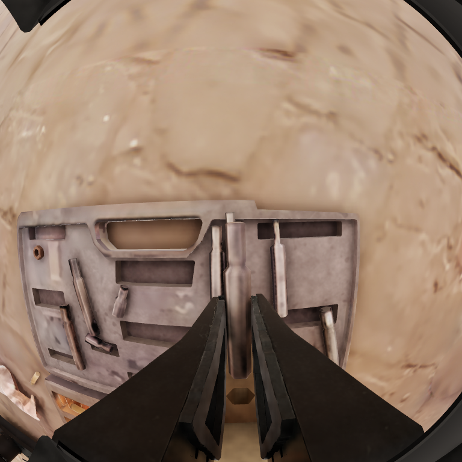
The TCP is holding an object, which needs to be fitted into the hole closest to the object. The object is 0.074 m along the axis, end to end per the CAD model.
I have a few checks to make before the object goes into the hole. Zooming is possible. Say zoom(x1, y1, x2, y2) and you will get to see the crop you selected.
zoom(180, 280, 340, 440)
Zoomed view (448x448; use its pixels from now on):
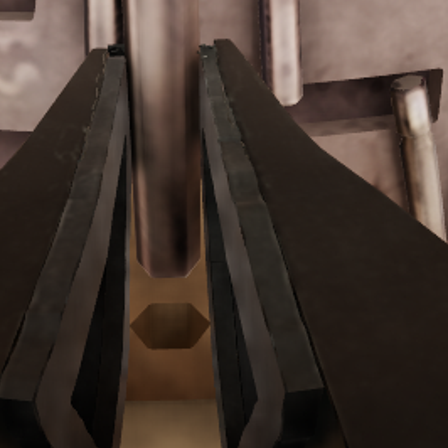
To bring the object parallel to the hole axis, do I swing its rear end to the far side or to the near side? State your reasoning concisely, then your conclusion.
If it were straight, the object would be seen about 52° from end-on
It's seen about 48° from end-on
Its rear end leans 52 - 48 = 4° to the near side, so its leading end points to the far side
Answer: far side
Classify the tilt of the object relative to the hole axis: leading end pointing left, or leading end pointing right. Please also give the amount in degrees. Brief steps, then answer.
Leading end at (168, 263)
30 mm back along its center line: (164, 122)
If it were straight, that would be at (164, 116)
The difference has a component of 0.2 px left
At about 6.36 px/mm, that's 0.2 / 6.36 = 0.0 mm
Its rear end leans asin(0.0 / 30) = 0° that way
Answer: 0°
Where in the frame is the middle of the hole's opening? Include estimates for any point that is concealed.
(170, 325)
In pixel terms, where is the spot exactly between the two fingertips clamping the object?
(163, 74)
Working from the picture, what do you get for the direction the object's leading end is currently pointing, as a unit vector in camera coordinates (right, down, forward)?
[0.04, 0.99, 0.10]
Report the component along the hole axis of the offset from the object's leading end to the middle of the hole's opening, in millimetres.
16.3
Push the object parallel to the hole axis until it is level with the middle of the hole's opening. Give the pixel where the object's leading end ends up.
(170, 326)
